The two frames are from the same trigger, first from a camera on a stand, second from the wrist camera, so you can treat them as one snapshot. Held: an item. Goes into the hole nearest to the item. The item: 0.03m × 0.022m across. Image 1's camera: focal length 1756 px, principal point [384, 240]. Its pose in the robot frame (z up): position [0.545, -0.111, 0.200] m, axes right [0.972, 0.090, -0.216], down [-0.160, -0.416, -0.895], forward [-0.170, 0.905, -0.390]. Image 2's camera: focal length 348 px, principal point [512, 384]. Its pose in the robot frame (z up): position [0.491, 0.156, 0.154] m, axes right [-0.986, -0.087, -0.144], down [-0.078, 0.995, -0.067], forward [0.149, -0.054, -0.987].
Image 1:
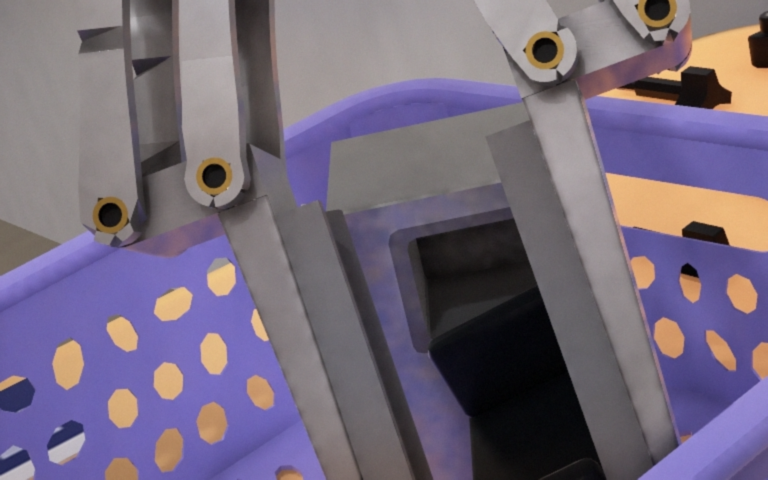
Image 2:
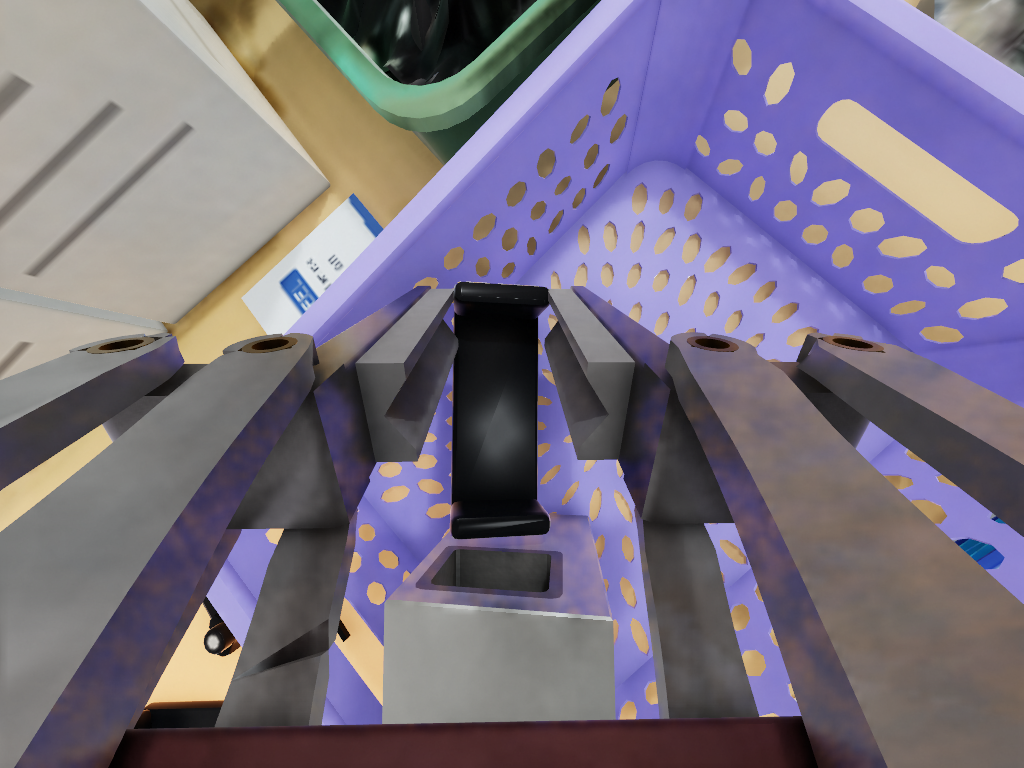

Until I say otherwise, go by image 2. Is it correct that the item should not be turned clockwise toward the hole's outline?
No

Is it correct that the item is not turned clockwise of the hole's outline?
Yes

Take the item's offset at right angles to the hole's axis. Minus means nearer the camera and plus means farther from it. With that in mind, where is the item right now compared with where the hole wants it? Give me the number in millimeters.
+13.4 mm

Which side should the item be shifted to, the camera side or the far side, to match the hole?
The camera side, 13.4 mm.

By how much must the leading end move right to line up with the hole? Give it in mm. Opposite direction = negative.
-0.6

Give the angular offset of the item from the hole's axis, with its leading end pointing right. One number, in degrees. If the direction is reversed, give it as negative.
-1

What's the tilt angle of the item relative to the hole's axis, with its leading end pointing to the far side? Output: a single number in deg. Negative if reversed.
1

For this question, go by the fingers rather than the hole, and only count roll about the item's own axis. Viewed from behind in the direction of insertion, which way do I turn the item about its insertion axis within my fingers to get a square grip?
Clockwise

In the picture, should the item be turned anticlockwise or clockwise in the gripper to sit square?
clockwise

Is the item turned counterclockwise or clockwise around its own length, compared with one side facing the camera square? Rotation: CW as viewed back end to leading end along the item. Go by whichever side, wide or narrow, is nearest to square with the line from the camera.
counterclockwise
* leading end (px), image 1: [517, 349]
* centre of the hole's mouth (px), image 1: [493, 276]
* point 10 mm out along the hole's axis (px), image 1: [496, 297]
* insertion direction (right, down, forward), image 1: [0.00, -0.40, 0.92]
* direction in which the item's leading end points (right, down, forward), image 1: [0.02, -0.39, 0.92]
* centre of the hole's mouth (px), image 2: [495, 567]
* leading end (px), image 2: [497, 526]
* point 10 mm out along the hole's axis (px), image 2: [495, 531]
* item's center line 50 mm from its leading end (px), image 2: [498, 371]
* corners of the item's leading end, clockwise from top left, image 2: [450, 517], [535, 513], [551, 536], [449, 542]
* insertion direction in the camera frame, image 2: [0.01, 1.00, -0.07]
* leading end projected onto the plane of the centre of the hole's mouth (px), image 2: [497, 548]
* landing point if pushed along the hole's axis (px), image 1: [515, 333]

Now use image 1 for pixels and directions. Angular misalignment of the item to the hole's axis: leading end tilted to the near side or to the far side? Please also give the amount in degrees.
far side, 1°

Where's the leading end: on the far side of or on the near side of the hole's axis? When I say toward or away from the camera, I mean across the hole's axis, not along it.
far side
